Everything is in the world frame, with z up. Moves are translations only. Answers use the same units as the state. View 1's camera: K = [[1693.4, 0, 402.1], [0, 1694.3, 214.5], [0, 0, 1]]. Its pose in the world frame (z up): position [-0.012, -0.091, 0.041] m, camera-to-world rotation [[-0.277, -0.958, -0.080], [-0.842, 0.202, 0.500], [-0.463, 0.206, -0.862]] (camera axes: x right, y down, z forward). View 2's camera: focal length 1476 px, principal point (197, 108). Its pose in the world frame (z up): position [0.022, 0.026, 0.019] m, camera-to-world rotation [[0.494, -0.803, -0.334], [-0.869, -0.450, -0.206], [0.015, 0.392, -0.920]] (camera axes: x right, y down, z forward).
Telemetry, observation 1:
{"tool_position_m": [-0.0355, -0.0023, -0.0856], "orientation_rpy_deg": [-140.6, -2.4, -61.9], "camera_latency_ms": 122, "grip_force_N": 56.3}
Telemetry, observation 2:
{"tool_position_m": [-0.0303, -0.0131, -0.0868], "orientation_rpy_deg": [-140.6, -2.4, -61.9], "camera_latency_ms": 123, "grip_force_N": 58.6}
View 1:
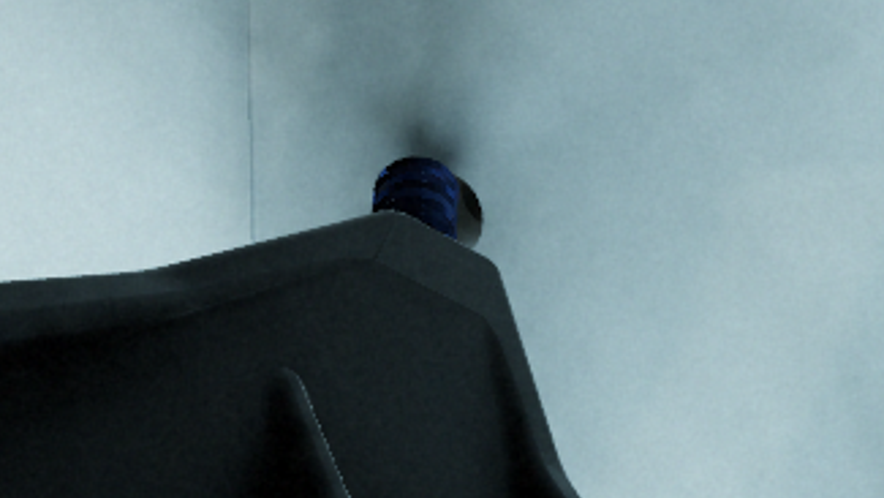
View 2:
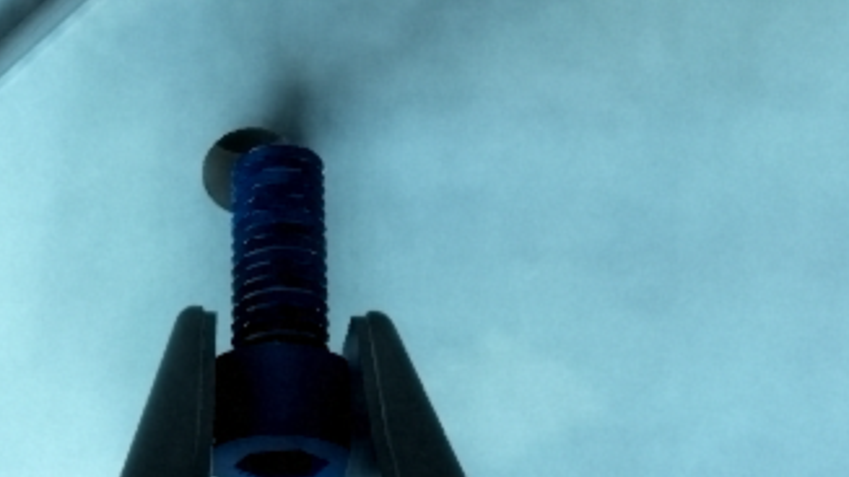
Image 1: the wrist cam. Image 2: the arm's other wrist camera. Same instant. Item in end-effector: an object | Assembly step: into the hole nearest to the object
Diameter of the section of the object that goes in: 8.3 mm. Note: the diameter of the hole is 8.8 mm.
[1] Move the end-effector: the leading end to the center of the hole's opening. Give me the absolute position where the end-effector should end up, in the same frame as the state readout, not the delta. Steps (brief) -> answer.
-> Now at [-0.0303, -0.0131, -0.0868]
Move by [-0.0035, 0.0005, -0.0042]
x: -0.0303 - 0.0035 = -0.0338
y: -0.0131 + 0.0005 = -0.0126
z: -0.0868 - 0.0042 = -0.0910
=> [-0.0338, -0.0126, -0.0910]
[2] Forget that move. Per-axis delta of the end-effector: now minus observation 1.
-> [0.0052, -0.0108, -0.0012]
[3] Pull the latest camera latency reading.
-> 123 ms
